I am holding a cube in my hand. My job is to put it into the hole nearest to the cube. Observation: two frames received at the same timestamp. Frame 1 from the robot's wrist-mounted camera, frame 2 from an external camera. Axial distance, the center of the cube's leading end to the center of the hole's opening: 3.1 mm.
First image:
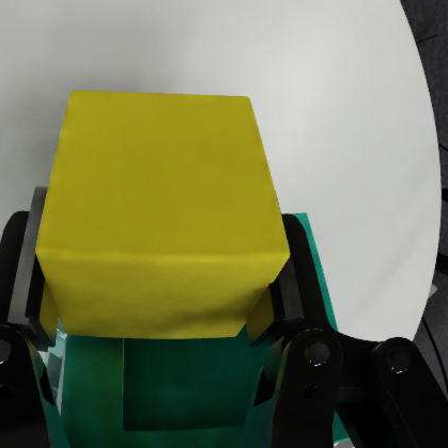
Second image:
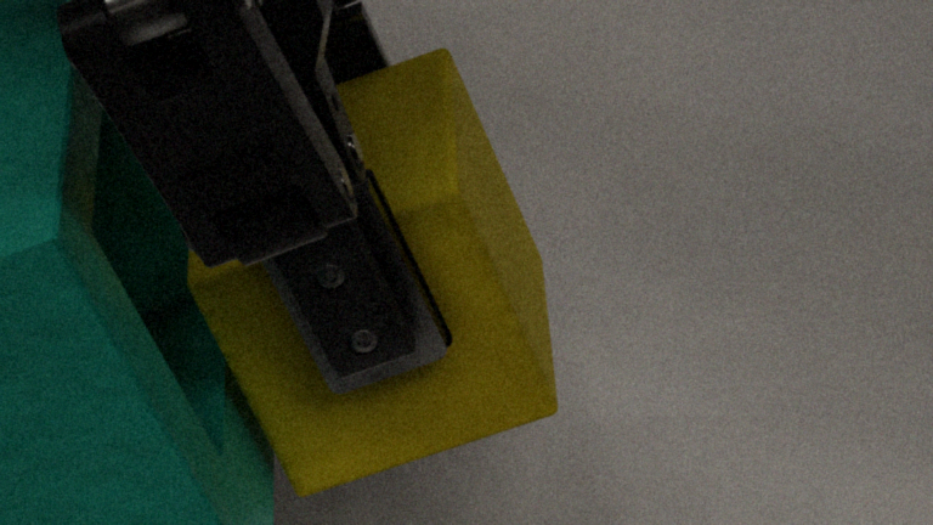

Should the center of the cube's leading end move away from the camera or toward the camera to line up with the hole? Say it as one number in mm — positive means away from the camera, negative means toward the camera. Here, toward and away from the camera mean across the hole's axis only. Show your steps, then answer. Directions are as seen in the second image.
The second image: leading end at [244, 315], hole at [163, 262]
The first image: leading end at [151, 265], hole at [209, 345]
Let g be the gap along the axis, d the offset away from the second image's camera, and s the offset downward in the second image
s ≈ 13.5 mm
In the second image it looks 10.3 mm out along the axis: 0.97 g + 0.26 d = 10.3
In the first image it looks -28.7 mm across the axis (right is positive): -1.0 d - 0.05 s = -28.7
Solving: g = 3.1 mm, d = 28.0 mm
Answer: -28.0
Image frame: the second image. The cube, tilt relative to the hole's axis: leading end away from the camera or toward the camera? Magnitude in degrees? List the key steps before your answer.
Leading end at [244, 315]
30 mm back along its center line: [400, 261]
If it were straight, that would be at [399, 259]
The difference has a component of 0.4 px away from the camera
At about 1.1 px/mm, that's 0.4 / 1.1 = 0.4 mm
Its rear end leans asin(0.4 / 30) = 1° that way, so its leading end points toward the camera
Answer: 1° toward
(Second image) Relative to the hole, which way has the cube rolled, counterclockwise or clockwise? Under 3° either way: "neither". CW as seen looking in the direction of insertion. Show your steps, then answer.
Across its leading end, its midline runs from [188, 205] to [298, 420]
Matched to the hole, that would run from [187, 206] to [298, 418]
So it's rolled about 1° clockwise
Answer: neither
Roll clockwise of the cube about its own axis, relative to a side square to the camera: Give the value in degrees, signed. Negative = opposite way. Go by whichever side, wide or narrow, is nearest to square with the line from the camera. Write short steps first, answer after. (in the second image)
Across its leading end, its midline runs from [188, 205] to [298, 420]
Square to the camera, that would run from [198, 182] to [290, 448]
So it's rolled about 32° counterclockwise
Answer: -32
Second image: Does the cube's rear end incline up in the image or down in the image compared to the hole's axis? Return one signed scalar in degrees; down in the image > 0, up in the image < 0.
1
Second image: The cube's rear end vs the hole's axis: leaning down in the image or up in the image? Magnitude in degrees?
1° down
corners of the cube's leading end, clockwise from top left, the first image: [81, 199], [221, 203], [237, 337], [64, 335]
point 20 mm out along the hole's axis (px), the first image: [223, 324]
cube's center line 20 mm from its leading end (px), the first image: [155, 231]
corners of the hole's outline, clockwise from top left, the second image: [105, 68], [227, 290], [222, 461], [91, 230]
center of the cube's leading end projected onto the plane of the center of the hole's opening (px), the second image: [228, 321]
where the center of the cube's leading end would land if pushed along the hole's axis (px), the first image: [151, 269]
